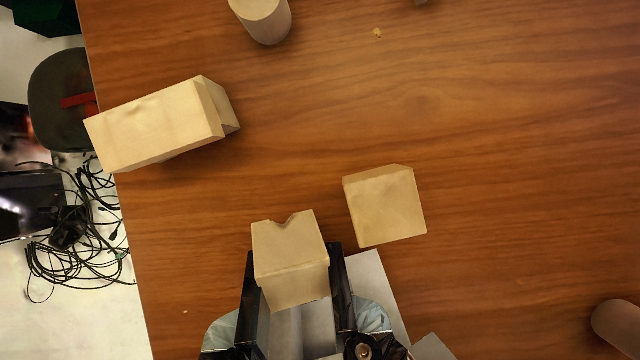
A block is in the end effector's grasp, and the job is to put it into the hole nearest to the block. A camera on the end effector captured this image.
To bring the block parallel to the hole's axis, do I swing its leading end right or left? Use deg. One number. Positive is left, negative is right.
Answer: -13.7

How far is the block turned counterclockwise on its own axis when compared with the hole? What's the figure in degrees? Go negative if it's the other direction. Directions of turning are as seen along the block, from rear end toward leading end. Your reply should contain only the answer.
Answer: +8.5

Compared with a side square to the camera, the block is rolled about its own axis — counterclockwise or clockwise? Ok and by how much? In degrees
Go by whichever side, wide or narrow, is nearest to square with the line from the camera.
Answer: 0.4° clockwise

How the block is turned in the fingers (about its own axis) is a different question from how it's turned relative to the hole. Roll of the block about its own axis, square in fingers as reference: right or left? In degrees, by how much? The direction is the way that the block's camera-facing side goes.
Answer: 10.5° right

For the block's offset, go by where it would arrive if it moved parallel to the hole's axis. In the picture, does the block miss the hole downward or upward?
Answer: It misses upward in the picture.

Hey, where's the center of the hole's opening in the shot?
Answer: (323, 315)

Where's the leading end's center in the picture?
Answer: (295, 276)

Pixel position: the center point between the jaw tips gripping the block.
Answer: (297, 256)

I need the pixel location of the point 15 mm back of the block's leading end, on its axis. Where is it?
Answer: (291, 258)

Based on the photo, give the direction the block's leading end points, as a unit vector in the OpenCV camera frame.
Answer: [0.06, 0.79, 0.61]

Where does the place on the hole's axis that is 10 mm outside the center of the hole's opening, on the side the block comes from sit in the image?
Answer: (317, 307)

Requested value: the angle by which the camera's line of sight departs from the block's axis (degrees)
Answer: 31.9

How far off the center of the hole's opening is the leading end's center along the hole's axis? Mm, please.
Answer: 20.9 mm

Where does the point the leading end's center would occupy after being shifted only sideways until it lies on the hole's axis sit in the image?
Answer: (310, 297)

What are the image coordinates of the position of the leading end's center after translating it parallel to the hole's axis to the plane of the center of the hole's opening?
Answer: (308, 295)

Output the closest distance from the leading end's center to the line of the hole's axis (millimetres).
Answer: 14.1
